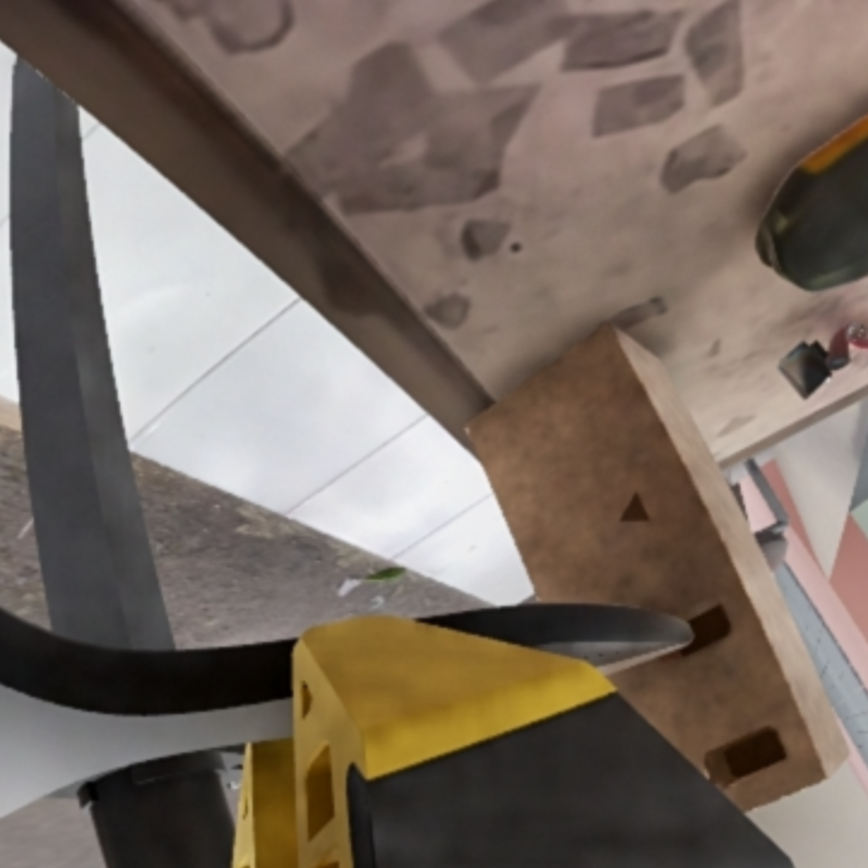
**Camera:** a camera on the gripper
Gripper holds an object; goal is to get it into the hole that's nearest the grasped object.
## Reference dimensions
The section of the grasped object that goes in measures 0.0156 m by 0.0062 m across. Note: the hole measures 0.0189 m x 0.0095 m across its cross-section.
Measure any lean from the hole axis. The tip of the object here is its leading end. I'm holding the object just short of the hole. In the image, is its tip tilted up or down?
Up

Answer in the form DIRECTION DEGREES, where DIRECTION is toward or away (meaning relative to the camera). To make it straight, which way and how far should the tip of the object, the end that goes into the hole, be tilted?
away 20

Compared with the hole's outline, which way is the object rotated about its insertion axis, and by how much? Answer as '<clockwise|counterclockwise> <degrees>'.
counterclockwise 6

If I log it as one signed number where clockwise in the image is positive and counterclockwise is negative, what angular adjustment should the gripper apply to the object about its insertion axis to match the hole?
6°

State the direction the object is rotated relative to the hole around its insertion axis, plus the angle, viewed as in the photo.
counterclockwise, 6°
